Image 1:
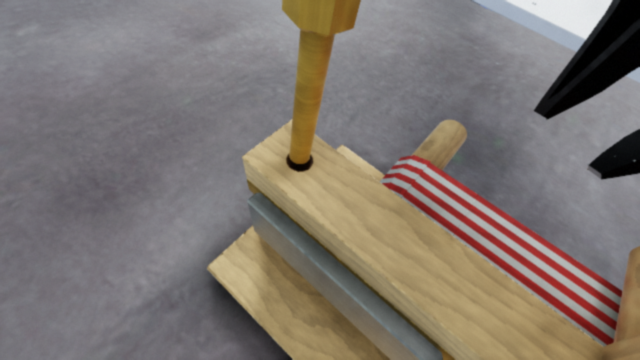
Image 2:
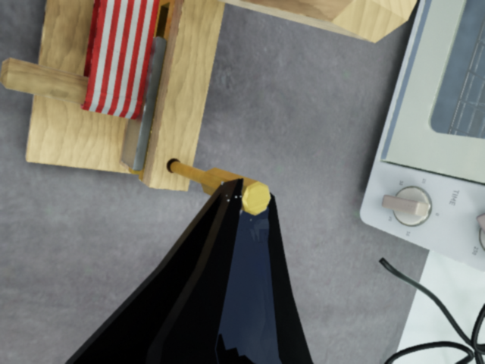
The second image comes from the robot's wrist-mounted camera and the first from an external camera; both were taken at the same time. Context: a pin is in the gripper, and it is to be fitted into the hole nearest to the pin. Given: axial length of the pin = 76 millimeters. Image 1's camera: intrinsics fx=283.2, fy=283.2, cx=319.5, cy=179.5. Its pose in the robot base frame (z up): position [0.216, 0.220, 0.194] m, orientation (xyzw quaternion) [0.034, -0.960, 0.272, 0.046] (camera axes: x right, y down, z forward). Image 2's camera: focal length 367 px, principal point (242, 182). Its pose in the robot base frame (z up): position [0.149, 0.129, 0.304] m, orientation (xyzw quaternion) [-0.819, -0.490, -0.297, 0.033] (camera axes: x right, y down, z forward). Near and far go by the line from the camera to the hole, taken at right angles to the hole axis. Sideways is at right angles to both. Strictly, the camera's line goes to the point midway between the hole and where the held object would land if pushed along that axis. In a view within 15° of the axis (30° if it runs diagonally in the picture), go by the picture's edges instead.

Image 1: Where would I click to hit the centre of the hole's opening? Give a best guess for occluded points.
(299, 160)
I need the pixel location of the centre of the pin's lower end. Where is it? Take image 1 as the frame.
(299, 157)
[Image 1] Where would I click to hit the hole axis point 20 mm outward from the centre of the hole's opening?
(303, 111)
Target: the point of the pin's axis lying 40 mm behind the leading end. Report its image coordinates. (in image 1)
(318, 28)
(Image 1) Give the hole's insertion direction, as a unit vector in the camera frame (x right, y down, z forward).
[-0.11, 0.52, 0.85]
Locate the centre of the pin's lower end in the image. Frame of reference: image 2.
(174, 166)
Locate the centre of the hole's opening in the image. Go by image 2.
(173, 165)
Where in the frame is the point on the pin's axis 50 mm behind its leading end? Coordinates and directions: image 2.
(221, 184)
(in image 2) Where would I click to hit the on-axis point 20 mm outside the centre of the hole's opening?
(189, 174)
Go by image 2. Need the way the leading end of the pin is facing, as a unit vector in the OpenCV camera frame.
[-0.54, -0.18, 0.82]
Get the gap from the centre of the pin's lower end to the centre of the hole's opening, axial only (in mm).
1.2 mm
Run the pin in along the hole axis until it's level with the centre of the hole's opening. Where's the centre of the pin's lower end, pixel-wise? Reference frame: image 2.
(173, 166)
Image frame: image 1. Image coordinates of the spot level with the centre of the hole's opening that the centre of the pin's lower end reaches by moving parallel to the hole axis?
(299, 160)
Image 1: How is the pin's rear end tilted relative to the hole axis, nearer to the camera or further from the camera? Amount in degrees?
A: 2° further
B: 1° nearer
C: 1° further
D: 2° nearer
D
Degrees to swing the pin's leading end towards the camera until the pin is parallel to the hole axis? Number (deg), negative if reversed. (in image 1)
2
